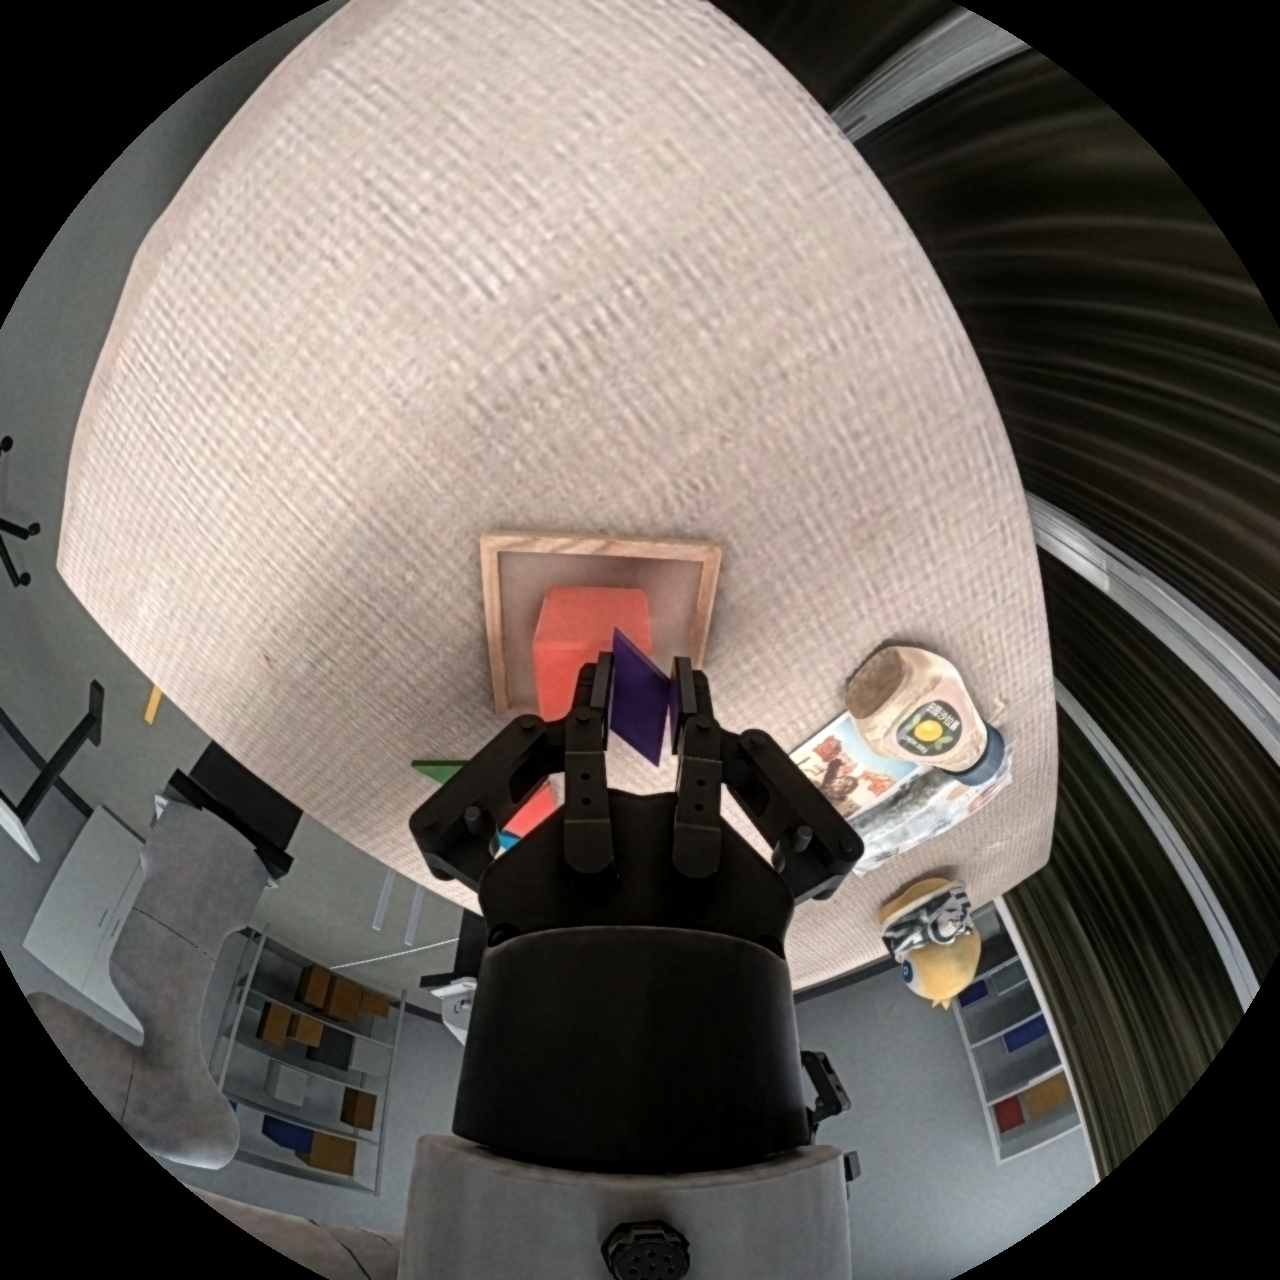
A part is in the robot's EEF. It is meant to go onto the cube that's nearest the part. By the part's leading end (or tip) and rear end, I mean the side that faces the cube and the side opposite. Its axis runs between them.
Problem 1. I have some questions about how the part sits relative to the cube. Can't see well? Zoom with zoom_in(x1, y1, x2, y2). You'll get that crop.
zoom_in(440, 520, 830, 910)
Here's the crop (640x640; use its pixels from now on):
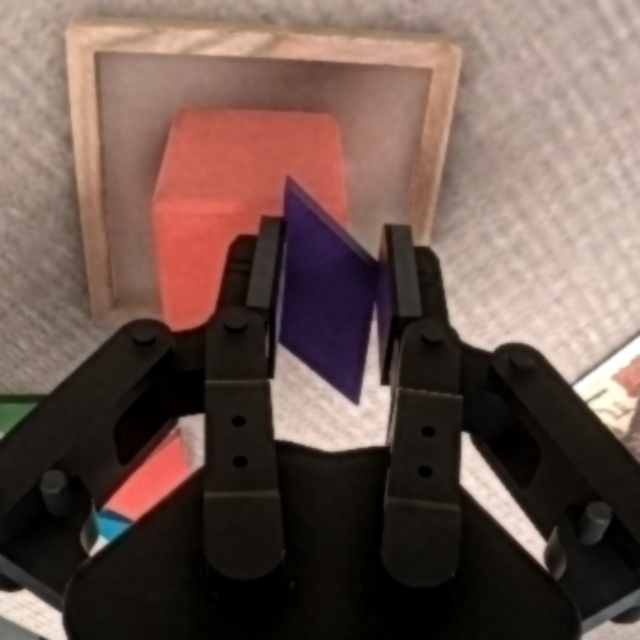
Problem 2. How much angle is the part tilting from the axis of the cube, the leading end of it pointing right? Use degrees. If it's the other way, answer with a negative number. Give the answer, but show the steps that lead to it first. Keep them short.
Leading end at (326, 295)
10 mm back along its center line: (325, 320)
If it were straight, that would be at (327, 320)
The difference has a component of 2.1 px left
At about 3.82 px/mm, that's 2.1 / 3.82 = 0.5 mm
Its rear end leans asin(0.5 / 10) = 3° that way, so its leading end points right
Answer: 3
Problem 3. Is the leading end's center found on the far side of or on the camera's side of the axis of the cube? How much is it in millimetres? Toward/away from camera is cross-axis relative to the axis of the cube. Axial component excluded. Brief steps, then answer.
Leading end at (326, 295), cube at (249, 281)
Gap along the axis ≈ 10.8 mm
Pushed straight on, it lands at (324, 271)
Its miss has a component of 10.4 px towards the camera
Scale that way ≈ 2.74 px/mm
Offset = 10.4 / 2.74 = 3.8 mm
Answer: Camera's side, 3.8 mm
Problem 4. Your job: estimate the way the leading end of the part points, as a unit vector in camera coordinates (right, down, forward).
[0.01, -0.55, 0.83]
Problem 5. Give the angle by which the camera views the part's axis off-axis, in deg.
41°
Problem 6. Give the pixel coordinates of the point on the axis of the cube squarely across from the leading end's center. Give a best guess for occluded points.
(248, 306)
